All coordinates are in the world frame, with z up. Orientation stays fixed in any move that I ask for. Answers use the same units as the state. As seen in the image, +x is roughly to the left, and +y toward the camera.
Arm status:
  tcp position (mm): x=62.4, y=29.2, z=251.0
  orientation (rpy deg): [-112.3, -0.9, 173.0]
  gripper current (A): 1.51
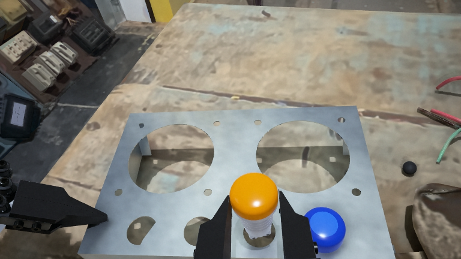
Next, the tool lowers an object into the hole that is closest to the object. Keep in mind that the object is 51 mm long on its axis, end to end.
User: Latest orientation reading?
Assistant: [-112.3, -0.9, 173.0]

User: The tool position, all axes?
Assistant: x=62.4, y=29.2, z=251.0

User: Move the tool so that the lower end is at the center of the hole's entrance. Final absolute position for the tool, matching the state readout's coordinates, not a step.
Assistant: x=62.1, y=29.0, z=248.4
